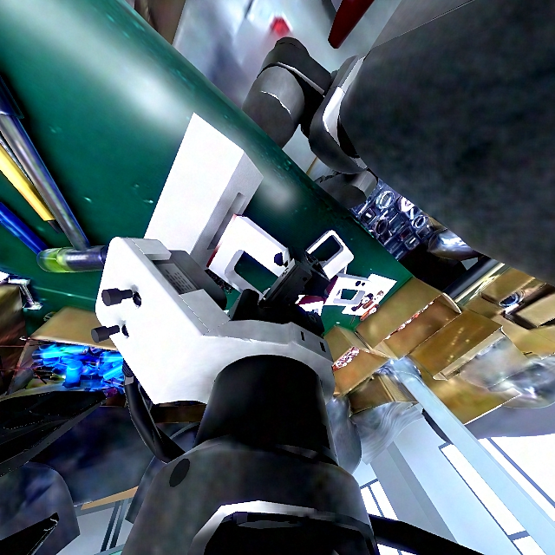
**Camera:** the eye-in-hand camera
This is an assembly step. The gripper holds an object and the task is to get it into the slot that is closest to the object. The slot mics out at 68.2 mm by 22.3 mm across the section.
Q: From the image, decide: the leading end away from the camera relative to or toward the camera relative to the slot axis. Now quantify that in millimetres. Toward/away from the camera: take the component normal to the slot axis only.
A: Hard to tell from this view: probably between 7 mm toward and 3 mm away. A closer look or another angle would help.
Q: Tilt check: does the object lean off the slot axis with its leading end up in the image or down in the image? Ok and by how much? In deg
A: Up, 1°
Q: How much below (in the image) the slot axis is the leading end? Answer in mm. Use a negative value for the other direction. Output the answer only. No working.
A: 17
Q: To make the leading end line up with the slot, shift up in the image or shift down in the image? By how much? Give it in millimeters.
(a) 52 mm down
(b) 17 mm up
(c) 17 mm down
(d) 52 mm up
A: b
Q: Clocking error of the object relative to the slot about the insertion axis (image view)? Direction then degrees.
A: CCW 5 deg
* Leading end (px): [224, 241]
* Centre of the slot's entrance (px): [226, 223]
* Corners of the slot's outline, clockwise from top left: [238, 191], [246, 197], [217, 248], [206, 249]
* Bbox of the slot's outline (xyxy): [206, 191, 246, 249]
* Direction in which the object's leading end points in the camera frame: [-0.78, -0.62, 0.01]
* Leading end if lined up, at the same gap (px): [234, 229]
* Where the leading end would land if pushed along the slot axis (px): [216, 235]
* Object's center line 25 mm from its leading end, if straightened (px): [242, 255]
